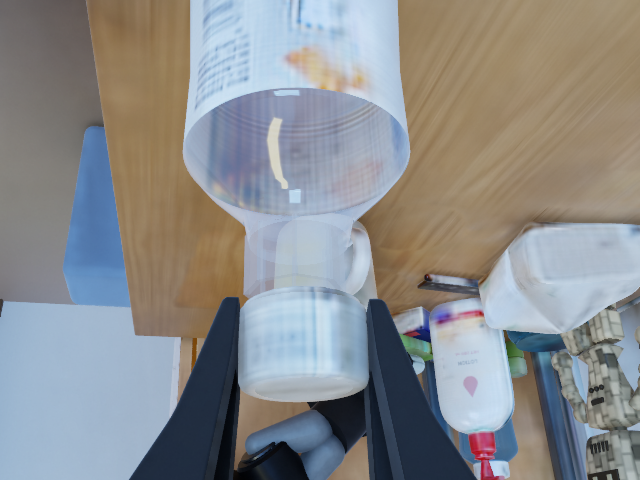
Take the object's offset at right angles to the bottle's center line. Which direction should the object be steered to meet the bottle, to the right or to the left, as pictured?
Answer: It should be steered to the left.

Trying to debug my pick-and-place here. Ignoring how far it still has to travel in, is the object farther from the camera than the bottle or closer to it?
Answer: Closer

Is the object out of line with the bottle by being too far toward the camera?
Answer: Yes
